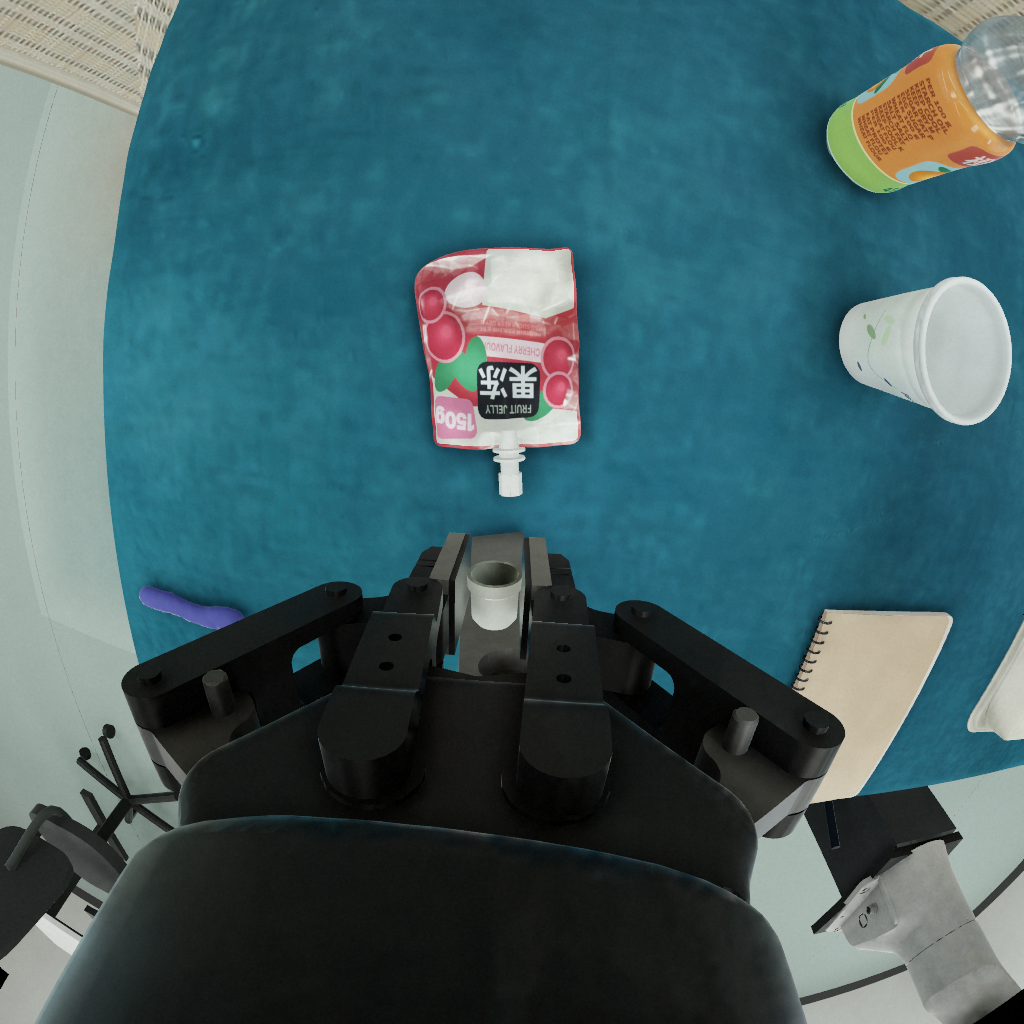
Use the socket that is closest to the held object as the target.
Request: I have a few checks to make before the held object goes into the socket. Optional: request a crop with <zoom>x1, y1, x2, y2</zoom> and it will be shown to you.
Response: <zoom>410, 530, 620, 740</zoom>
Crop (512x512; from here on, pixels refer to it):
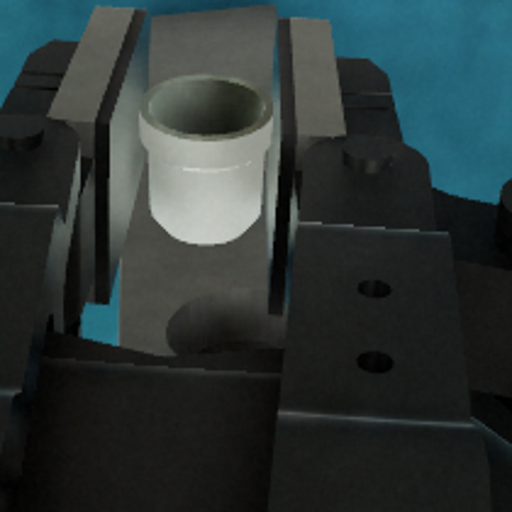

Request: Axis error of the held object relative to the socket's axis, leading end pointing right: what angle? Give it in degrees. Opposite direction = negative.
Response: -6

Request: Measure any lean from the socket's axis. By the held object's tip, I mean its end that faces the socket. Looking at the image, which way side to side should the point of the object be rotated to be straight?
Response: Right

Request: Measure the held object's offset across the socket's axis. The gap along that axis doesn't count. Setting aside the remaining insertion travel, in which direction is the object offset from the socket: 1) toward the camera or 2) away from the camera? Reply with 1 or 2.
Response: 1

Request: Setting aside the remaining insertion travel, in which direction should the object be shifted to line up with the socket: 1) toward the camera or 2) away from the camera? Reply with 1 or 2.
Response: 2

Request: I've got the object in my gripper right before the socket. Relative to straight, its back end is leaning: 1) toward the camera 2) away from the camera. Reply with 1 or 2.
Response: 1

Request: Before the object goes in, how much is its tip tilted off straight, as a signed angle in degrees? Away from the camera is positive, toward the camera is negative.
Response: +4°

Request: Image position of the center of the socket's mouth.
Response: (234, 327)

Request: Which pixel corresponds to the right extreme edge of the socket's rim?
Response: (305, 319)

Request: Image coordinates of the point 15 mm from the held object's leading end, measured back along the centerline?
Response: (207, 118)

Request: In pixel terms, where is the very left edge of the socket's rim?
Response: (164, 334)

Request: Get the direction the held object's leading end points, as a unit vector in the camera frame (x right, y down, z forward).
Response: [-0.03, 0.92, 0.38]

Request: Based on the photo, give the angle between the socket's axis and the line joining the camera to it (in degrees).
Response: 55°

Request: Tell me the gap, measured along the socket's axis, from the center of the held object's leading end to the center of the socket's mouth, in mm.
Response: 26 mm

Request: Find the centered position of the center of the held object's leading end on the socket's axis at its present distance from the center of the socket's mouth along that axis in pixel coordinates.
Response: (219, 175)

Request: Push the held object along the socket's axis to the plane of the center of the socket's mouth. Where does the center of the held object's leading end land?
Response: (222, 374)

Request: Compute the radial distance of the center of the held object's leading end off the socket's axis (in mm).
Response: 11 mm
